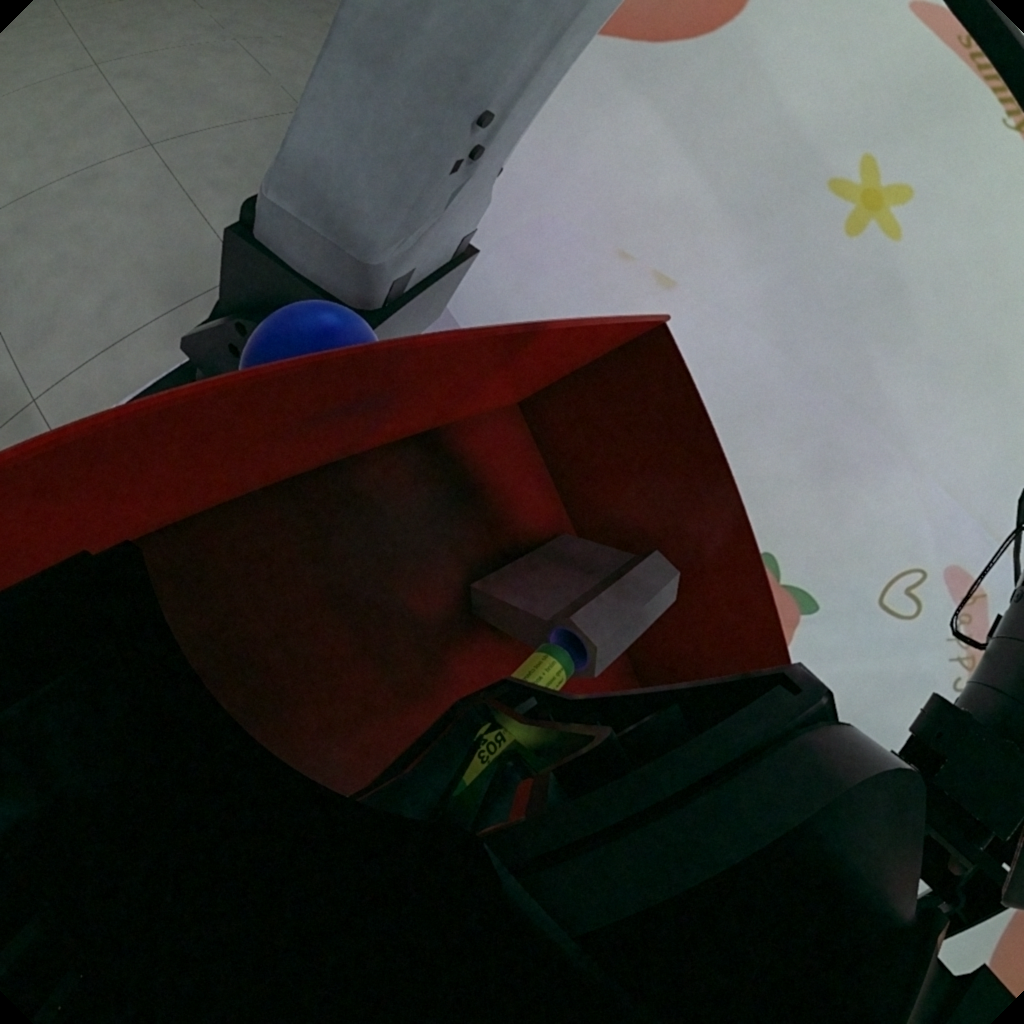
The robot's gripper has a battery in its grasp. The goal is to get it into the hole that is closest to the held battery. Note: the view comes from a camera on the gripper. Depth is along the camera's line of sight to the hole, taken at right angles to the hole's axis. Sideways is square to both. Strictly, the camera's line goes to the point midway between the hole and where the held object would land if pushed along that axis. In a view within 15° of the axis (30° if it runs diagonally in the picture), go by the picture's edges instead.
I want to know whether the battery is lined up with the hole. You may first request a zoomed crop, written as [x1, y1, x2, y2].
[390, 580, 580, 770]
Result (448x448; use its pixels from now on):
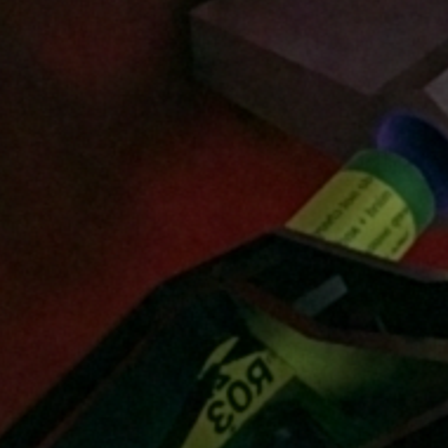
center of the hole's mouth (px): [420, 163]
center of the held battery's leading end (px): [399, 181]
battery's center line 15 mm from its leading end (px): [314, 272]
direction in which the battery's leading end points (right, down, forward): [0.59, -0.39, 0.71]
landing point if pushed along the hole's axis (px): [412, 170]
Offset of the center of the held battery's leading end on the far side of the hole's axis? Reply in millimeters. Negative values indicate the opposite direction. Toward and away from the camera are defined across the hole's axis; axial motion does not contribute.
1.8
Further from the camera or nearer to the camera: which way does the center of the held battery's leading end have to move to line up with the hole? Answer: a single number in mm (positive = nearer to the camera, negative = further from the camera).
1.8
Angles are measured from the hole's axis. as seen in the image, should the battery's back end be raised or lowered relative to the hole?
it should be raised.
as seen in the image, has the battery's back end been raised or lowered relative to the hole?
it's been lowered.
